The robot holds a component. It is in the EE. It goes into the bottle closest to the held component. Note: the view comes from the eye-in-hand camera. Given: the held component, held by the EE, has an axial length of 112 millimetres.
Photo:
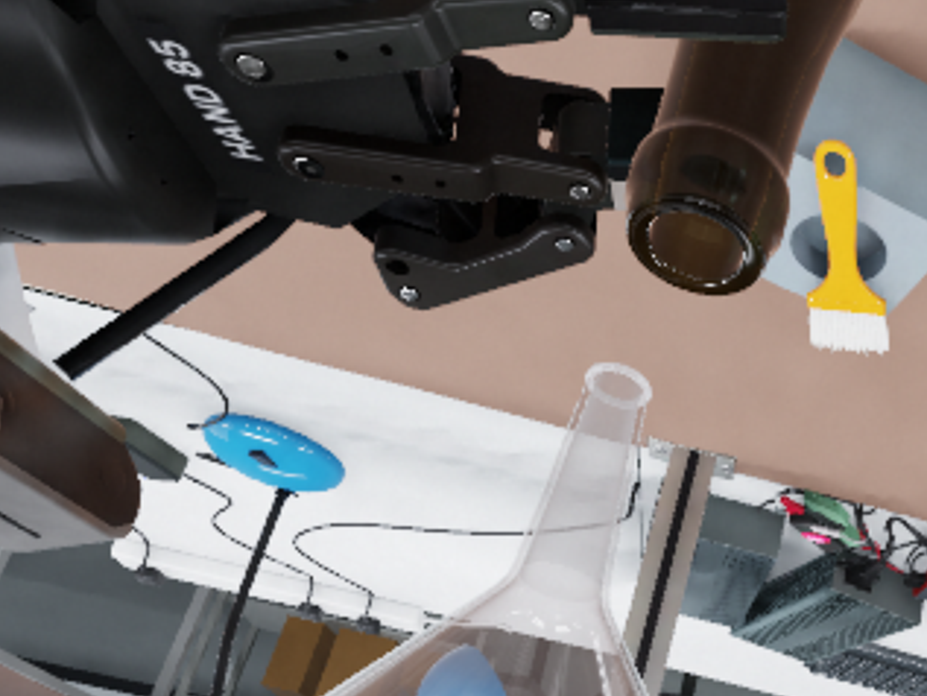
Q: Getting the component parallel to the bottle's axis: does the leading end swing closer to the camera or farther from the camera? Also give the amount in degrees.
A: 5 degrees closer
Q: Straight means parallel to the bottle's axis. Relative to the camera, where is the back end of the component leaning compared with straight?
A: Toward the camera
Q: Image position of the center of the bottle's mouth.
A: (694, 250)
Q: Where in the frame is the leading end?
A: (619, 382)
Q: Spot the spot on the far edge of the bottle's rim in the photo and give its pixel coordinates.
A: (685, 279)
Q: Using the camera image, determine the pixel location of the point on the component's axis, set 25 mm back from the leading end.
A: (585, 494)
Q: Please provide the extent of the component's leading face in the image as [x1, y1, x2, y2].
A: [586, 360, 652, 403]
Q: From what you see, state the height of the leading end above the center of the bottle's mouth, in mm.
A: 34.4
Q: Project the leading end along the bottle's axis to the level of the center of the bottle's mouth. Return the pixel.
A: (662, 237)
